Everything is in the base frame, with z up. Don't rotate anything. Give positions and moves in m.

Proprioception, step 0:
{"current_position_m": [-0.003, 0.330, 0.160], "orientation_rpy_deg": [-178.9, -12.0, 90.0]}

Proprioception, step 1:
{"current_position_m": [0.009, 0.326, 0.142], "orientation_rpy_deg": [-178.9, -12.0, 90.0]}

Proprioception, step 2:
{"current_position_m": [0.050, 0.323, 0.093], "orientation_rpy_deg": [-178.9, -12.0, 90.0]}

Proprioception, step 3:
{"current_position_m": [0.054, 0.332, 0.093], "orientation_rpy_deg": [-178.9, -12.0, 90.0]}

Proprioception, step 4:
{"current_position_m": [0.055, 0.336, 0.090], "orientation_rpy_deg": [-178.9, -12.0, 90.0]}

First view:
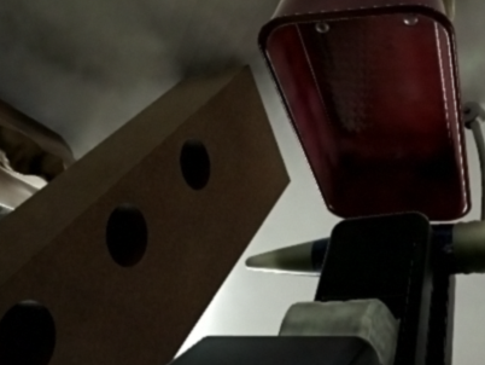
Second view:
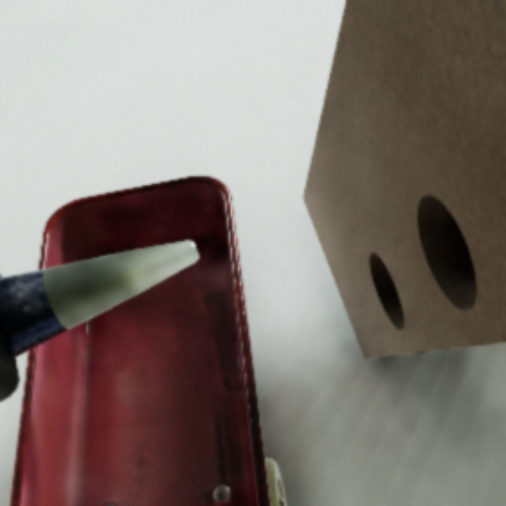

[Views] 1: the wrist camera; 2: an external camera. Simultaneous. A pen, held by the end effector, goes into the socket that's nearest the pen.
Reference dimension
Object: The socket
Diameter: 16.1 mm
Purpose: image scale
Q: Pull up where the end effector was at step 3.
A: [0.054, 0.332, 0.093]
